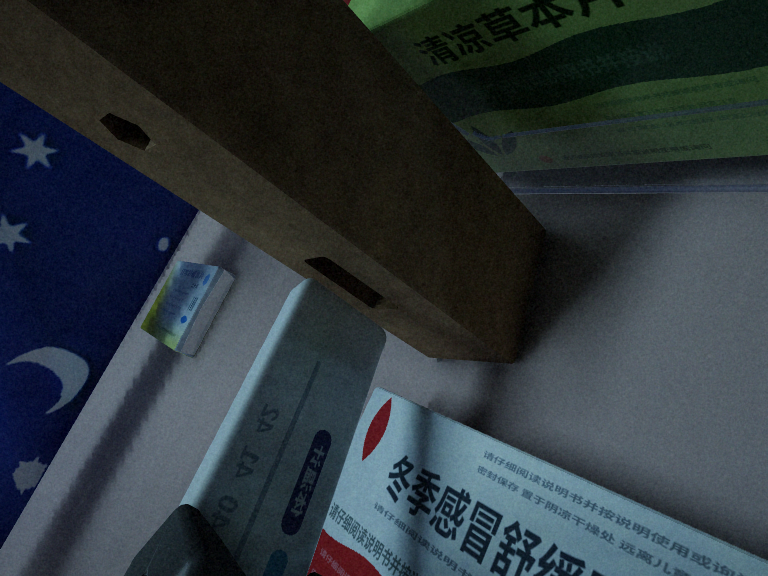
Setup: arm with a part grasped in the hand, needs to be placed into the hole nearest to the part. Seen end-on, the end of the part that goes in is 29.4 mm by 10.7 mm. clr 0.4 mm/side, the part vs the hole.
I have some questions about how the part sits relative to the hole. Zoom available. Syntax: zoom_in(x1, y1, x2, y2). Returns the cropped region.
zoom_in(80, 106, 550, 576)
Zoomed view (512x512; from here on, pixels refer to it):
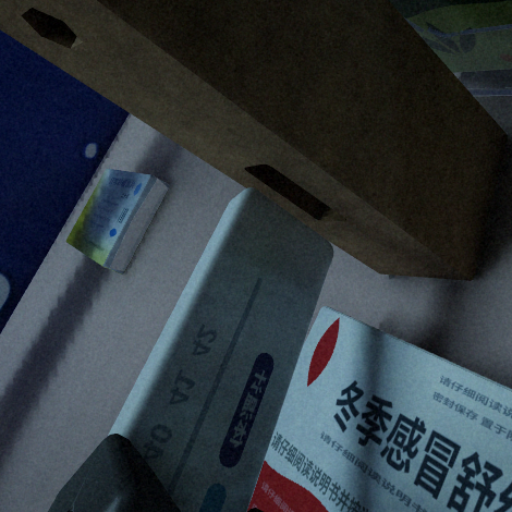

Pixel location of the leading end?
(285,221)

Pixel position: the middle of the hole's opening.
(295,194)

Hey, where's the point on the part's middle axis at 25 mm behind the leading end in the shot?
(250,304)

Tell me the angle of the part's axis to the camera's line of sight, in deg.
55.1

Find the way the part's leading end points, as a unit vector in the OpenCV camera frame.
[0.27, -0.73, 0.62]

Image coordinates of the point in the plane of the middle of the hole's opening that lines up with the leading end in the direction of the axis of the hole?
(293,199)

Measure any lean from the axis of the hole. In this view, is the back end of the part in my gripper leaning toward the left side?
Yes

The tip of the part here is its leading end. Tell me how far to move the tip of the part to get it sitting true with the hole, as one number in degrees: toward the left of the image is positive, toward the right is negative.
2.2°

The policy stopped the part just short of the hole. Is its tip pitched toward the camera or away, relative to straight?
Its tip is pitched away from the camera.

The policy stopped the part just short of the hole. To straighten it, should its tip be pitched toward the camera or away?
Its tip should be pitched toward the camera.

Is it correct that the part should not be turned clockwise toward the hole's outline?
No

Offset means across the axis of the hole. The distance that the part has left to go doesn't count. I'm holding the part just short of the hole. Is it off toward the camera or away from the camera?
It's off away from the camera.

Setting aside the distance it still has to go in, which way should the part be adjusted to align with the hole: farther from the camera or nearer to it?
Nearer

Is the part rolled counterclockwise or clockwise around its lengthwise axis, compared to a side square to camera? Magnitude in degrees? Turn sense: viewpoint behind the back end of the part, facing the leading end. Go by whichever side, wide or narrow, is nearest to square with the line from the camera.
24.3 degrees clockwise

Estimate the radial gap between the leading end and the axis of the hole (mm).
3.6

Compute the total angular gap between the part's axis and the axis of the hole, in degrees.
18.5
